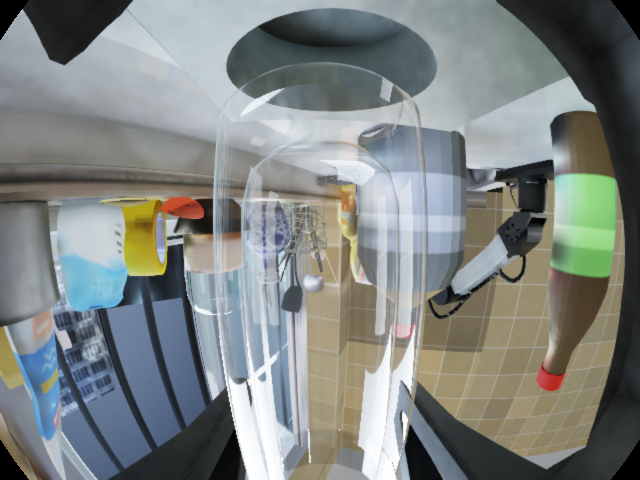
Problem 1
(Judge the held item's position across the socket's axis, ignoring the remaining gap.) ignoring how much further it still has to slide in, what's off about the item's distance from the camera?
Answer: it's too far

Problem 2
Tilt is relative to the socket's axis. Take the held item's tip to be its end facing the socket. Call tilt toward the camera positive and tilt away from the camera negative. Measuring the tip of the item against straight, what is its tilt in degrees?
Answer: -6°

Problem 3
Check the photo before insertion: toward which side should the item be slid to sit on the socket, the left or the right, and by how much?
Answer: The right, 3.8 mm
